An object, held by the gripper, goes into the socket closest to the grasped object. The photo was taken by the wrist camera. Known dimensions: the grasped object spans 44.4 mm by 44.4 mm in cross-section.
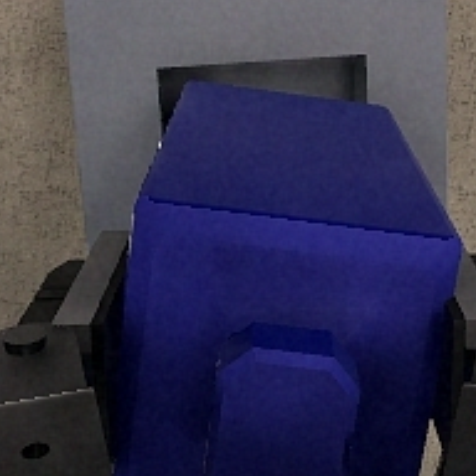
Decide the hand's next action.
Tilt the object's tail end 5.7 degrees to the right, pivoting on its leading end. Roll it 10.8 degrees anticlockwise, as seen from its tail end. Then slide it straight in.
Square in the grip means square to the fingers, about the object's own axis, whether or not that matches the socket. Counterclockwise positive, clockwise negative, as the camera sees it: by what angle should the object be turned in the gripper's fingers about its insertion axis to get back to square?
8.8°
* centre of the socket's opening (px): (267, 162)
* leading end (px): (274, 189)
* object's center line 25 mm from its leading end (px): (275, 231)
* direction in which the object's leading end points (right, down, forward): [-0.01, -0.20, 0.98]
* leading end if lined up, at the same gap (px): (276, 185)
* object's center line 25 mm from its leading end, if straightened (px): (288, 230)
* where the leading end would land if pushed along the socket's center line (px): (265, 166)
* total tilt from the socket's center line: 6.1 degrees
